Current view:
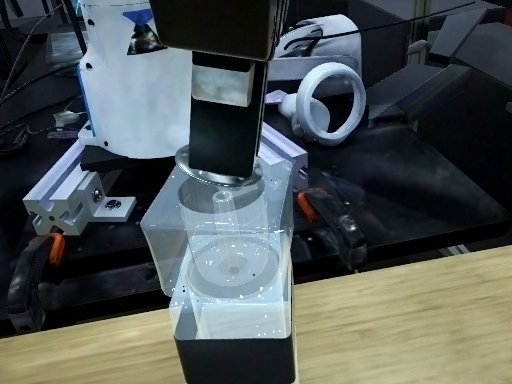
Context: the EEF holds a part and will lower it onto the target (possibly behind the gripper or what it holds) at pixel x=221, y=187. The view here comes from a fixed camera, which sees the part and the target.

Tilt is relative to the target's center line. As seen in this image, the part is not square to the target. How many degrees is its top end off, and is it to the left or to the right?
18 degrees, to the right
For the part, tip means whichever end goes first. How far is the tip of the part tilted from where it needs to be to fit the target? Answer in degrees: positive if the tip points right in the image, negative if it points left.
-18°
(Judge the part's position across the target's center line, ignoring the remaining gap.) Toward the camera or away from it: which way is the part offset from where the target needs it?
Away
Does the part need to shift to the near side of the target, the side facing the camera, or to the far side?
near
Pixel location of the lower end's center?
x=219, y=164
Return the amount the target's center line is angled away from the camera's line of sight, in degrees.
58°
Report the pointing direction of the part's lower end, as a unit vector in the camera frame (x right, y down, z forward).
[-0.23, 0.84, 0.49]
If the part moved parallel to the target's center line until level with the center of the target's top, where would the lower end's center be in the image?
x=222, y=181
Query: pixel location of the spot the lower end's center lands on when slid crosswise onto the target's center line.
x=218, y=170
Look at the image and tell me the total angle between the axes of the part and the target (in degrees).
18°
